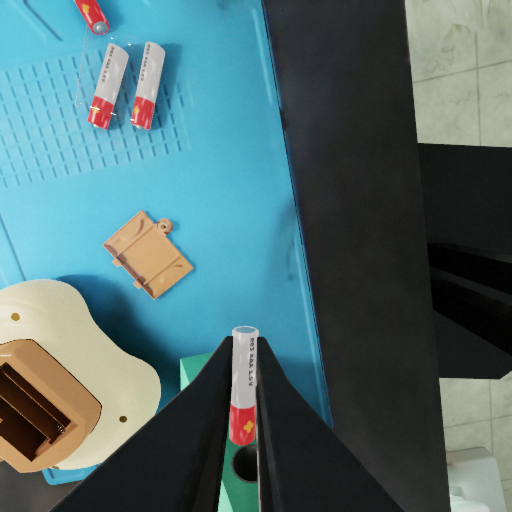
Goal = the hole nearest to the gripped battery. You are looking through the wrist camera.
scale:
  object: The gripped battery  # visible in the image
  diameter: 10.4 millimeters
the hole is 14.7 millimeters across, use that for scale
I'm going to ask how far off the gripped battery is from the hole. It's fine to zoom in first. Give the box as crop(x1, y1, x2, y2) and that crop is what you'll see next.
crop(140, 302, 350, 512)
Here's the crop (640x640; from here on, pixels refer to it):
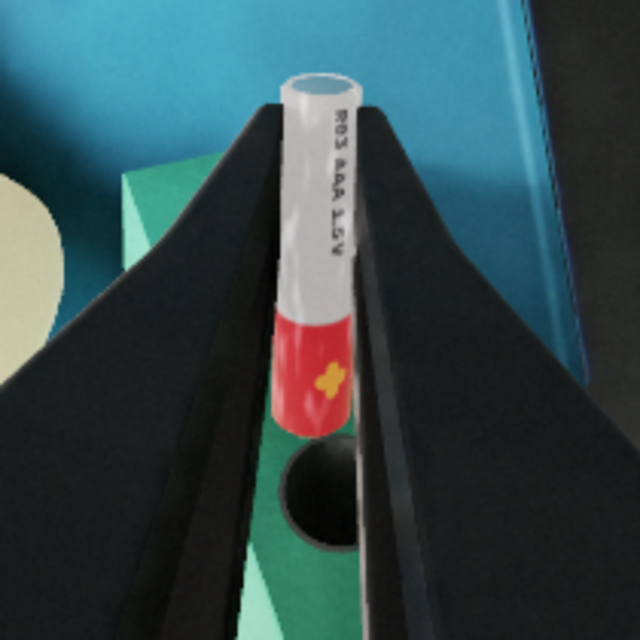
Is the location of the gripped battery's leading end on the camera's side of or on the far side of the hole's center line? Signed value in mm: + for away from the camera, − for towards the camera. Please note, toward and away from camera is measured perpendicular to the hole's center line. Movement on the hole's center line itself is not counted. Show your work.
Leading end at (311, 418), hole at (340, 488)
Gap along the axis ≈ 10.6 mm
Pushed straight in, it lands at (309, 485)
Its miss has a component of 2.0 px away from the camera
Scale that way ≈ 7.24 px/mm
Offset = 2.0 / 7.24 = 0.3 mm
Final answer: 0.3
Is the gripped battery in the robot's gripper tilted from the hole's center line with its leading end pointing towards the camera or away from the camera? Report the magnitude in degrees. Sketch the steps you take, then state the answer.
If it were straight, the gripped battery would be seen about 44° from end-on
It's seen about 54° from end-on
Its rear end leans 54 - 44 = 10° away from the camera, so its leading end points towards the camera
Final answer: 10° towards
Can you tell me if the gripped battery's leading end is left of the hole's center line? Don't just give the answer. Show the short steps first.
Leading end at (311, 418), hole at (340, 488)
Gap along the axis ≈ 10.6 mm
Pushed straight in, it lands at (309, 485)
Its miss has a component of 31.4 px left
Scale that way ≈ 7.52 px/mm
Offset = 31.4 / 7.52 = 4.2 mm
Final answer: Yes
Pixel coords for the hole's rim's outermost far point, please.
(341, 438)
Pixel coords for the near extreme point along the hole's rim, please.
(339, 546)
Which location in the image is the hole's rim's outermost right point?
(395, 490)
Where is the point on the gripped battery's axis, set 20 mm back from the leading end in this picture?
(316, 267)
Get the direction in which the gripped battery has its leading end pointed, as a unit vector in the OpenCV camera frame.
[-0.03, 1.00, 0.02]
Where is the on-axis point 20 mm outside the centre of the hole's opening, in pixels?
(345, 359)
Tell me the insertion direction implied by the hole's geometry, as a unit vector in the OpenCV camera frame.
[-0.04, 0.98, 0.20]
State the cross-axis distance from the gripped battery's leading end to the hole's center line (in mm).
4.2
